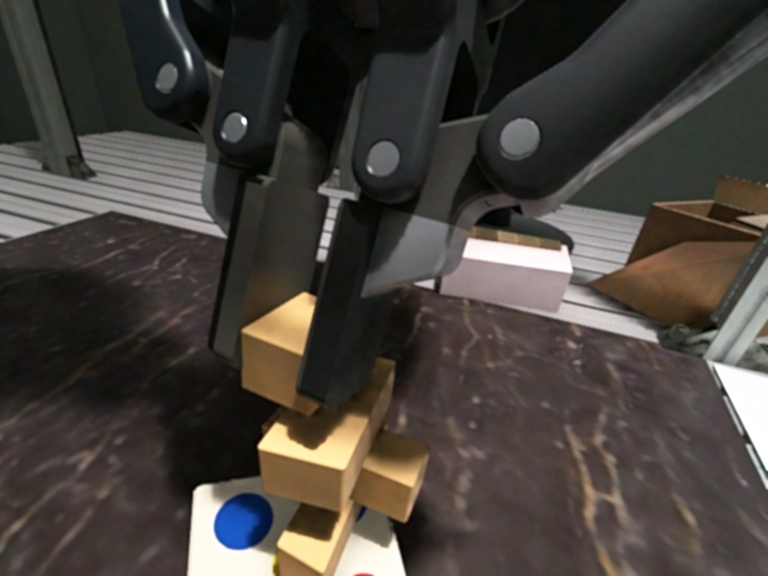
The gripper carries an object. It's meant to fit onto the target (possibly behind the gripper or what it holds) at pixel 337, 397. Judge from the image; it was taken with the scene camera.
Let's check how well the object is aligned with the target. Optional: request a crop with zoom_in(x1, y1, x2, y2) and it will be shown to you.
zoom_in(150, 230, 490, 570)
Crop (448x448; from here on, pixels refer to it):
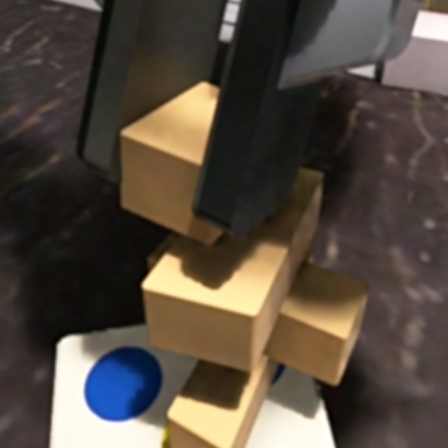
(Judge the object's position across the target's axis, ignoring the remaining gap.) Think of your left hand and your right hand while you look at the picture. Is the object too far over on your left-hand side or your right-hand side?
It's too far over on the left-hand side.
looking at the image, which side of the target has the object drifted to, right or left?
left
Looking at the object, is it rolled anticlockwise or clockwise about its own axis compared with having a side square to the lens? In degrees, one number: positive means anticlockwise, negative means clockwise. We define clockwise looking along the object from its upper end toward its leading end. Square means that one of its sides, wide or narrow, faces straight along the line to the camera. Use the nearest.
-30.8
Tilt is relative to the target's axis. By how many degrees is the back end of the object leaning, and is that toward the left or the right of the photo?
3.1°, toward the right.
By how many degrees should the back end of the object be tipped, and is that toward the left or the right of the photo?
3.1°, toward the left.
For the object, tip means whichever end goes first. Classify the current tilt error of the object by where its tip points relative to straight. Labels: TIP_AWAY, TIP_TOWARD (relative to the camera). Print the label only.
TIP_TOWARD
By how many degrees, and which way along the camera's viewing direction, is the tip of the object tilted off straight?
2.1° toward the camera
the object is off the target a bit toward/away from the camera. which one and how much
away, 2 mm
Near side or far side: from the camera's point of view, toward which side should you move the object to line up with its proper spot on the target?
Near side
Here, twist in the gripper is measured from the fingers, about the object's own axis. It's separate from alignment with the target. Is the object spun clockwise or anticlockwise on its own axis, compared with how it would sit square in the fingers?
Anticlockwise
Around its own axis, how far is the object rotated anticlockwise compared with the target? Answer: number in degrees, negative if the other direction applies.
-4.2
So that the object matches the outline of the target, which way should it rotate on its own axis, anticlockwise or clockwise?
Anticlockwise
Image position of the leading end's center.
(202, 191)
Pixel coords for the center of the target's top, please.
(246, 220)
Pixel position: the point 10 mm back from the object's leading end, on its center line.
(205, 143)
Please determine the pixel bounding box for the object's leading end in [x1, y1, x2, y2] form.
[119, 146, 273, 250]
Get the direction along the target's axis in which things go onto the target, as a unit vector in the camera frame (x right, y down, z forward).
[-0.09, 0.87, 0.49]
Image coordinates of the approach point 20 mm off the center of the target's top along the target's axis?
(250, 127)
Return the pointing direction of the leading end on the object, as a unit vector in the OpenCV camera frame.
[-0.14, 0.88, 0.45]
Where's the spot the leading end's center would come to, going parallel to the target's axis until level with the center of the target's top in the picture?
(203, 215)
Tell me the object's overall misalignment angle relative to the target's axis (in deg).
3.8
